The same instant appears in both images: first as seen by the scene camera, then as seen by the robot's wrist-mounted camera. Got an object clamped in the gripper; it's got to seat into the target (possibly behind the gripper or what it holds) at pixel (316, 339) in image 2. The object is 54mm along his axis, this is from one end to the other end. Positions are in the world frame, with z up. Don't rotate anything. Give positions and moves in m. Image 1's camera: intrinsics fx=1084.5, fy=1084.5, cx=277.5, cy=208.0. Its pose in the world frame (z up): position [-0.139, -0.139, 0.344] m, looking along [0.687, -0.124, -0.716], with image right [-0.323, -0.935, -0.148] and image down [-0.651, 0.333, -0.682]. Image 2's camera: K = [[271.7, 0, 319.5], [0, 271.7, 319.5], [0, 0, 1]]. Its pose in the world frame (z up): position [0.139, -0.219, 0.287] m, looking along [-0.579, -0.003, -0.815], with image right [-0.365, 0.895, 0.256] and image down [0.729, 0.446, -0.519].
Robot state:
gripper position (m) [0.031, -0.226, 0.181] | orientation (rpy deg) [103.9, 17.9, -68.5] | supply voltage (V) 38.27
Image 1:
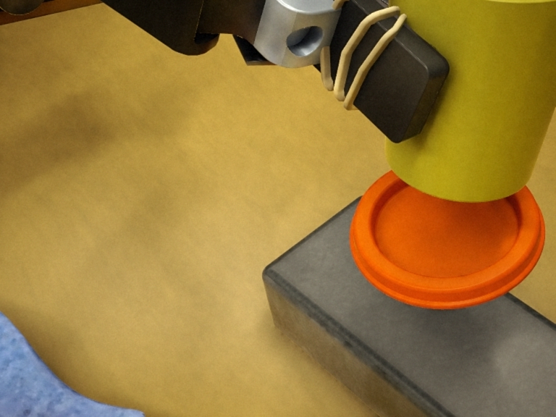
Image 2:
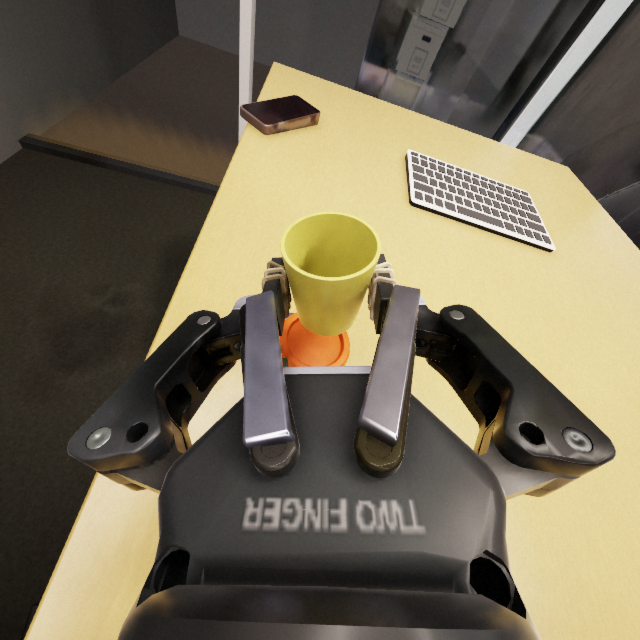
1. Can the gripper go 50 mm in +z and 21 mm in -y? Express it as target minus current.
[0.000, -0.021, 0.050]
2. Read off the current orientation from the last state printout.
[103.9, 17.9, -68.5]
